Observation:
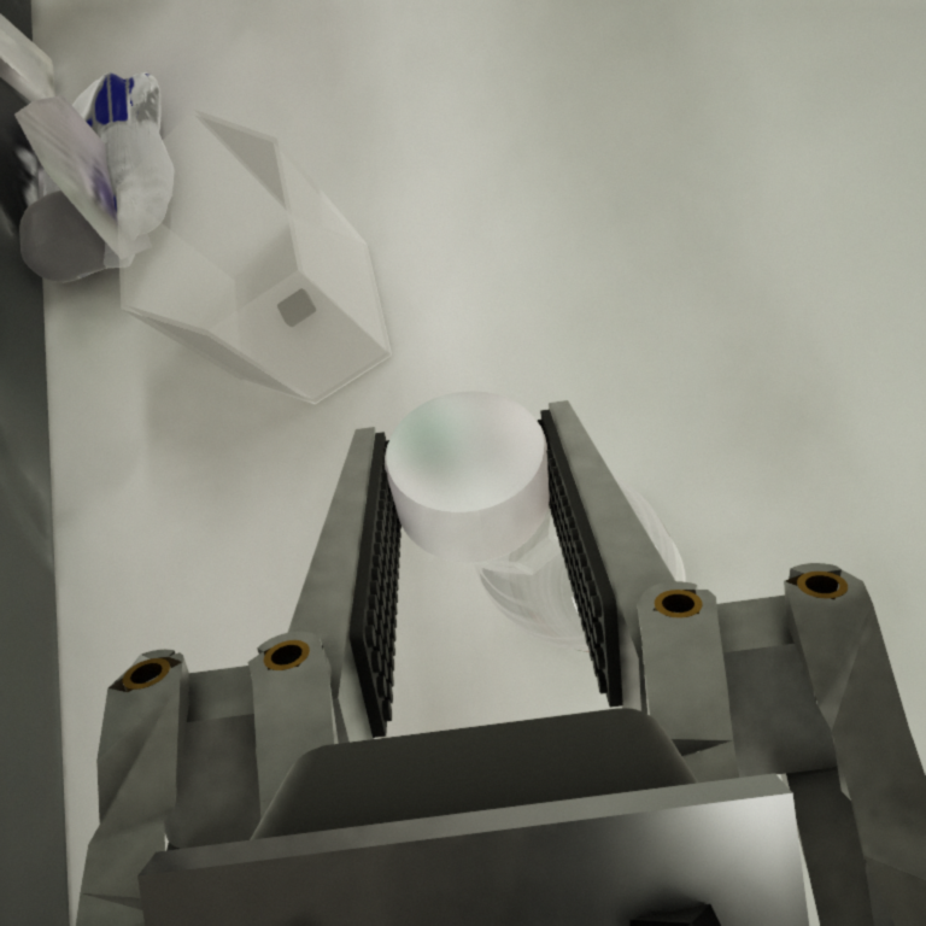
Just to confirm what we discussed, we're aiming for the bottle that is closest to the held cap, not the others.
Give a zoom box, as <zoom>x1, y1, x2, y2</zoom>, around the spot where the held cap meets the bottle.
<zoom>350, 380, 600, 630</zoom>
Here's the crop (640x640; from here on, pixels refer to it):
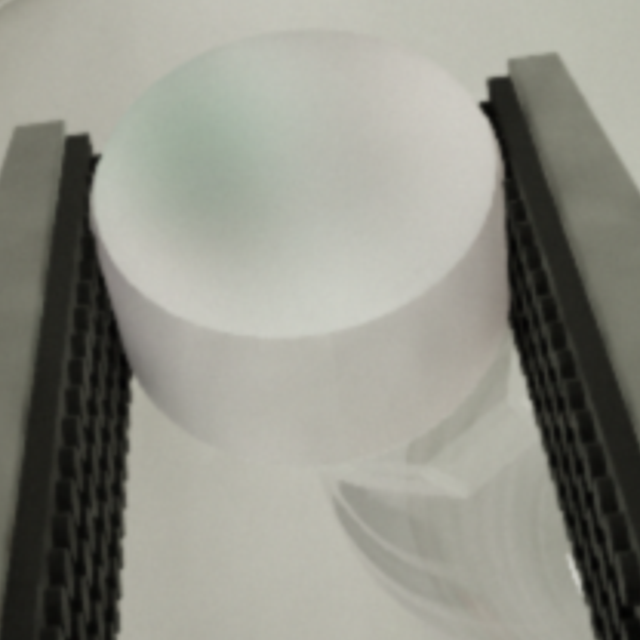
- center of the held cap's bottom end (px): (315, 313)
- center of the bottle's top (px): (386, 334)
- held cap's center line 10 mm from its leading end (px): (304, 240)
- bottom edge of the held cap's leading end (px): (307, 475)
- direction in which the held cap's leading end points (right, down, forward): [0.10, 0.64, 0.76]
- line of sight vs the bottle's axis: 18°
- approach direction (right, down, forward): [0.29, 0.23, 0.93]
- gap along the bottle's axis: 12.0 mm
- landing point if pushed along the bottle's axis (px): (352, 338)
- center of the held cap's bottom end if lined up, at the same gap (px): (351, 310)
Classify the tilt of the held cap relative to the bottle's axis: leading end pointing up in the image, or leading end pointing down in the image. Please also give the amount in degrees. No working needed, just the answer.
26° down
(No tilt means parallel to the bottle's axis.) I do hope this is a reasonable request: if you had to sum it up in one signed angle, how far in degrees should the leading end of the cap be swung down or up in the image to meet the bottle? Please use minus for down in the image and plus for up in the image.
+26°
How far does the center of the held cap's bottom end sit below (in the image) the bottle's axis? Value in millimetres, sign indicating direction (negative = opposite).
0.2
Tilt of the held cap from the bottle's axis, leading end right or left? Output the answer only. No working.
left
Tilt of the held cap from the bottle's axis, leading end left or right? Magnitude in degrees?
9° left
